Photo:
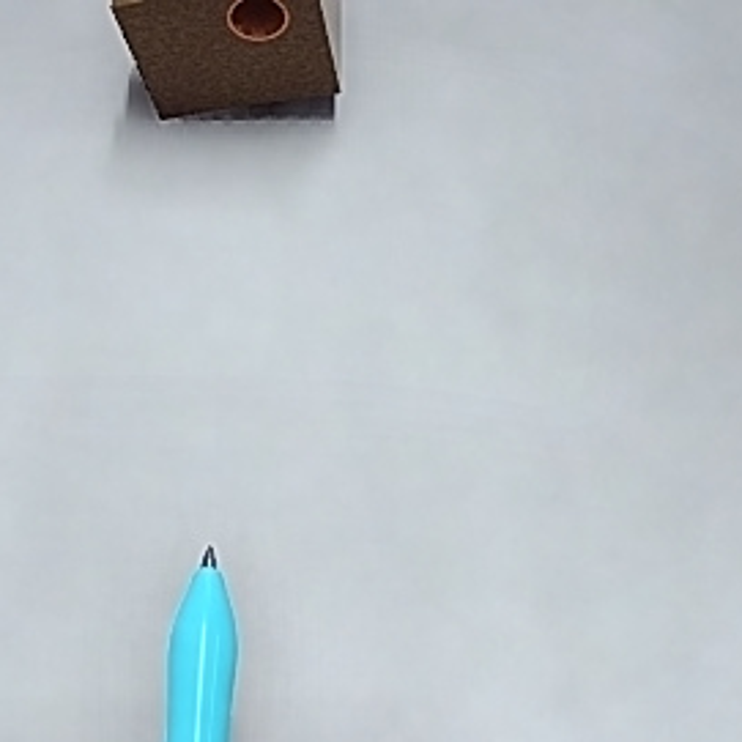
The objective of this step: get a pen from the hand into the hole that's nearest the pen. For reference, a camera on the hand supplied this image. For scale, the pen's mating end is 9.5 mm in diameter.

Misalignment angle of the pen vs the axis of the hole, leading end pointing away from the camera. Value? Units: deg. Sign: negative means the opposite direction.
8

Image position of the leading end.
(210, 545)

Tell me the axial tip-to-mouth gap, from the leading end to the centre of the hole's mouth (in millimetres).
142.8 mm

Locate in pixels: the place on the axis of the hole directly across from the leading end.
(206, 545)

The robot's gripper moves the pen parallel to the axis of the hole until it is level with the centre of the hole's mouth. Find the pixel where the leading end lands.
(260, 18)

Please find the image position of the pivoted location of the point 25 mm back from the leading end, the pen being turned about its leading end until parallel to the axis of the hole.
(200, 713)
